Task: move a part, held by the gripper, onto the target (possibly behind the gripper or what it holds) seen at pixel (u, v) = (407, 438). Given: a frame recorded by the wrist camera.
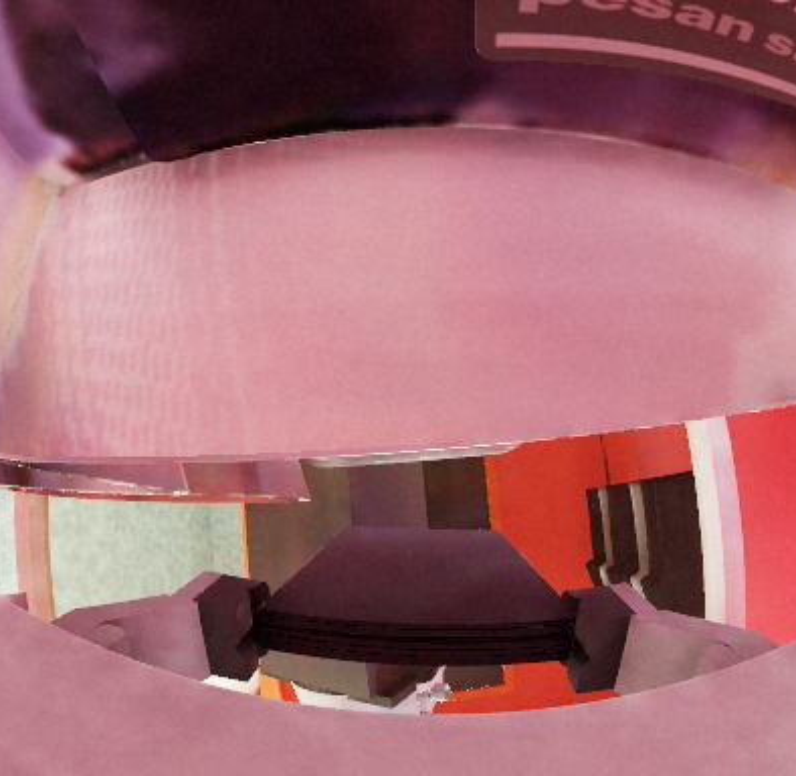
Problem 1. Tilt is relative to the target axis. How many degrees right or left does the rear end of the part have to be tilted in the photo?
6° right.
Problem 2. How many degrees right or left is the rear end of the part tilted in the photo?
6° left.
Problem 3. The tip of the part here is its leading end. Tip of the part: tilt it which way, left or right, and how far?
6° to the left
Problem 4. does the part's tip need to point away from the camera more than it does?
yes
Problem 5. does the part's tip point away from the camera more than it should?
no
